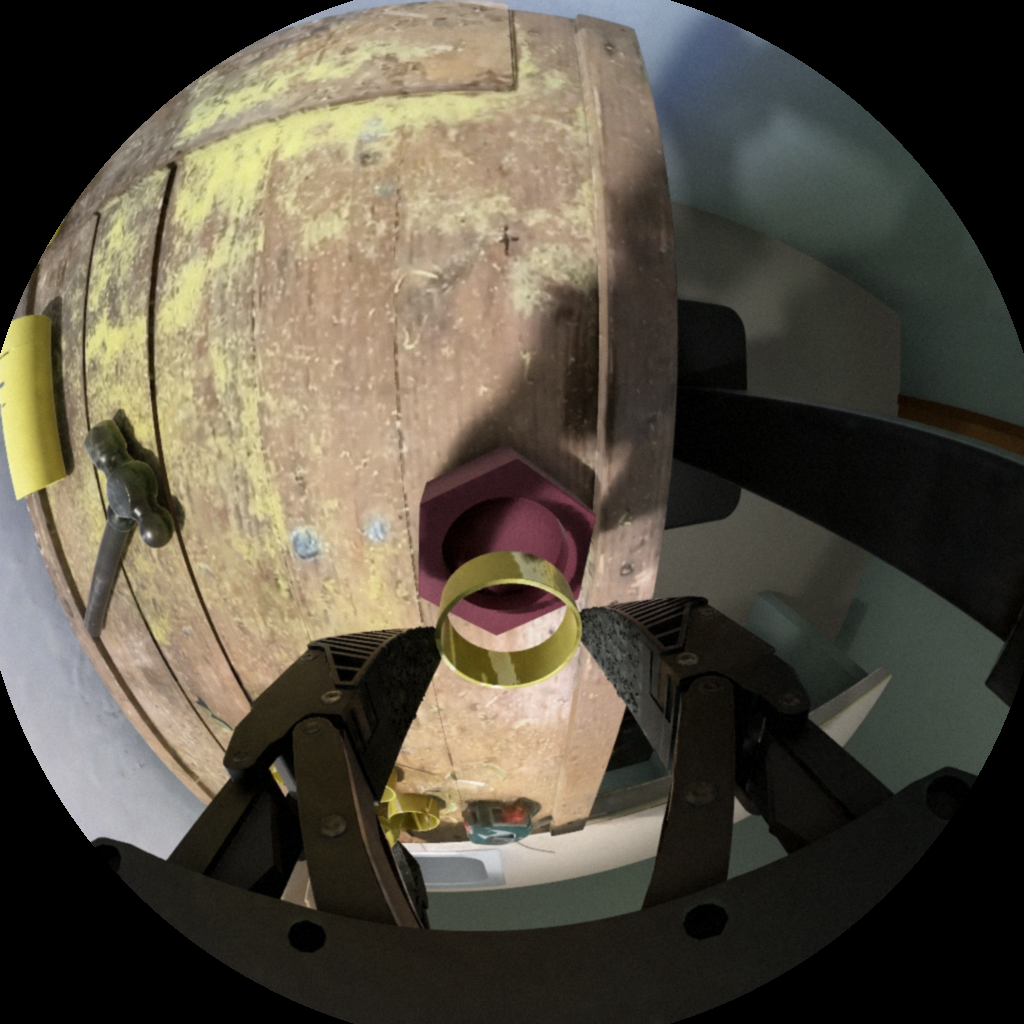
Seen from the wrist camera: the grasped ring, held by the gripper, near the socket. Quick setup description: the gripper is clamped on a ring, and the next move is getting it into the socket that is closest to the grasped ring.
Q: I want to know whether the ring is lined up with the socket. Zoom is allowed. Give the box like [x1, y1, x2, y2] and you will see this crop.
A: [380, 440, 680, 740]
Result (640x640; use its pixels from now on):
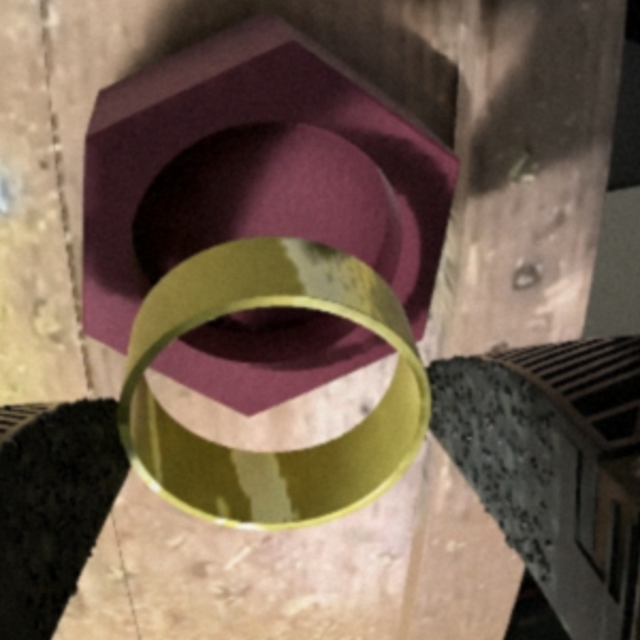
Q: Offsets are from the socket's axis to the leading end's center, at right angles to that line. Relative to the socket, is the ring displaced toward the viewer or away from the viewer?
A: Away from the viewer
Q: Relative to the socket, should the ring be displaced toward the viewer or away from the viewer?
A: Toward the viewer
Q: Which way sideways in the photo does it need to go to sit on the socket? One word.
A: right
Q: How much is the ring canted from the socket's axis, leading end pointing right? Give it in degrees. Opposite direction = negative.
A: 4.9
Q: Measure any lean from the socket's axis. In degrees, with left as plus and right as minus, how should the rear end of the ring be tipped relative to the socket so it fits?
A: -4.9°
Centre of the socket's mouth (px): [268, 251]
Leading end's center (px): [271, 356]
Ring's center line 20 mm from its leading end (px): [277, 427]
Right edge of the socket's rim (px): [401, 216]
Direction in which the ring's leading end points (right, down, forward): [-0.06, -0.37, 0.93]
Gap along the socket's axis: 23.5 mm
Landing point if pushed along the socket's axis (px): [256, 293]
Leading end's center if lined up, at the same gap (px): [285, 310]
